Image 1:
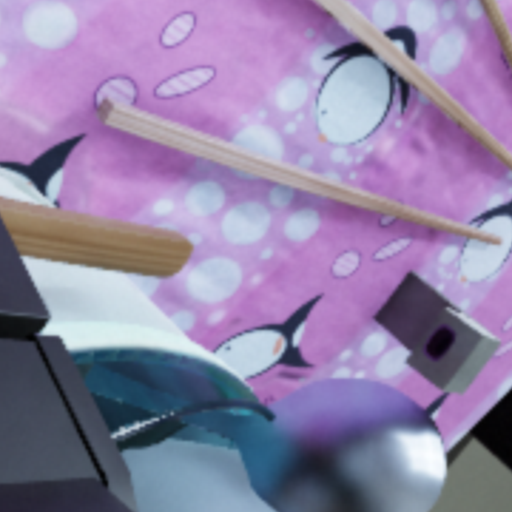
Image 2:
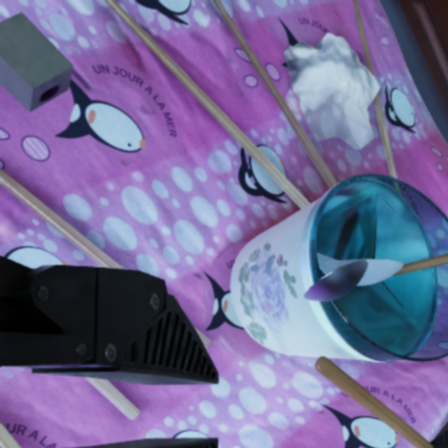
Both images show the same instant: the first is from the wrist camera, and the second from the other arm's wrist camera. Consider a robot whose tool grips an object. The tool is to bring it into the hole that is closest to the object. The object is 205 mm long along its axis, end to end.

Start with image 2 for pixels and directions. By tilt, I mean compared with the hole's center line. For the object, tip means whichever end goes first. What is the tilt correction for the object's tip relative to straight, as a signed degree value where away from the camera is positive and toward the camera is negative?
+6°
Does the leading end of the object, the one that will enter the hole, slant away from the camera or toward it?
toward
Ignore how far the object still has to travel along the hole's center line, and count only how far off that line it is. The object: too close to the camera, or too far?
Too close
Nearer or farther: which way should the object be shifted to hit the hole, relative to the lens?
Farther
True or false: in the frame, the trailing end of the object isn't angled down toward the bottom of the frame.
True
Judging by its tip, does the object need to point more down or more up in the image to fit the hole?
up
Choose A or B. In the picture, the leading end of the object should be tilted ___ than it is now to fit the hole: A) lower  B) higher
B
